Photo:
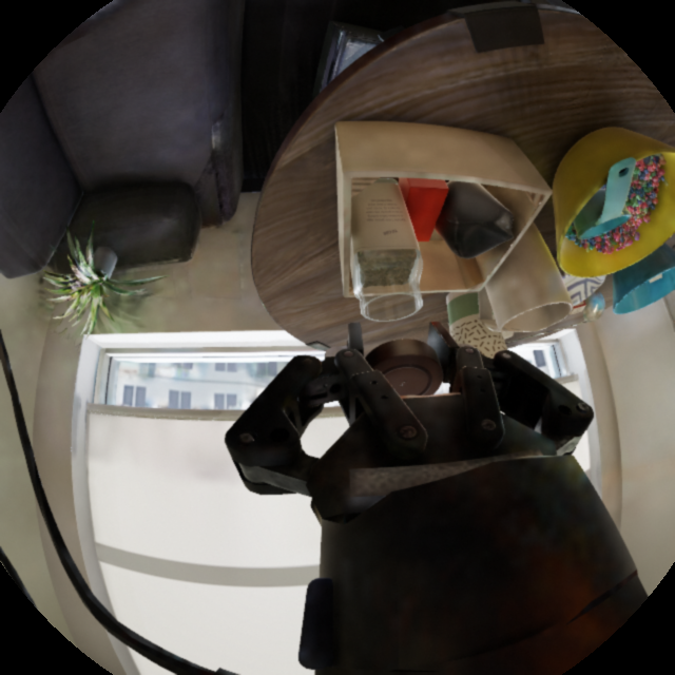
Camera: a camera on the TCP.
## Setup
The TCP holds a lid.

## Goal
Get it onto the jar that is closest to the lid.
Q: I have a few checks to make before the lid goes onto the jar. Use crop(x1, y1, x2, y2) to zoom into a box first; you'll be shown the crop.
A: crop(310, 250, 460, 400)
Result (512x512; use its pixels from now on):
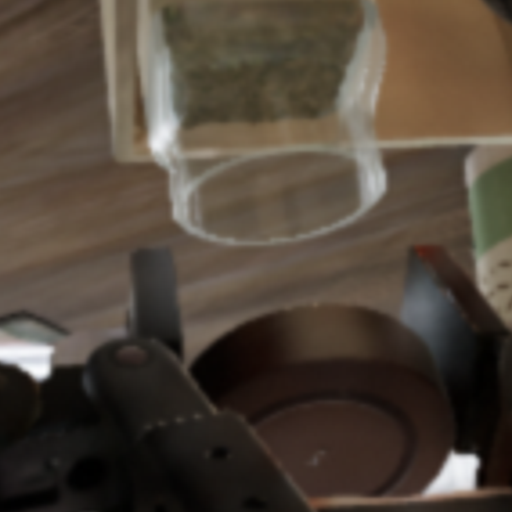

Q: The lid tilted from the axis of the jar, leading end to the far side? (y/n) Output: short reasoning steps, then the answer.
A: If it were straight, the lid would be seen about 77° from end-on
It's seen about 48° from end-on
Its back end leans 77 - 48 = 29° to the near side, so its leading end points to the far side
Answer: Yes

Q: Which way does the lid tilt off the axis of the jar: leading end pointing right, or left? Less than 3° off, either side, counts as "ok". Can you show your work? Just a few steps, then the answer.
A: Leading end at (307, 404)
10 mm back along its center line: (316, 450)
If it were straight, that would be at (315, 463)
The difference has a component of 2.5 px right
At about 6.24 px/mm, that's 2.5 / 6.24 = 0.4 mm
Its back end leans asin(0.4 / 10) = 2° that way, so its leading end points left
Answer: ok
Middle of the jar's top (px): (280, 199)
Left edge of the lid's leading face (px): (176, 426)
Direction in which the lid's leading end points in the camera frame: [0.02, -0.65, 0.76]
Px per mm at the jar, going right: 5.6
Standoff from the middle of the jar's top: 37.4 mm
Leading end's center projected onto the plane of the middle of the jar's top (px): (276, 199)
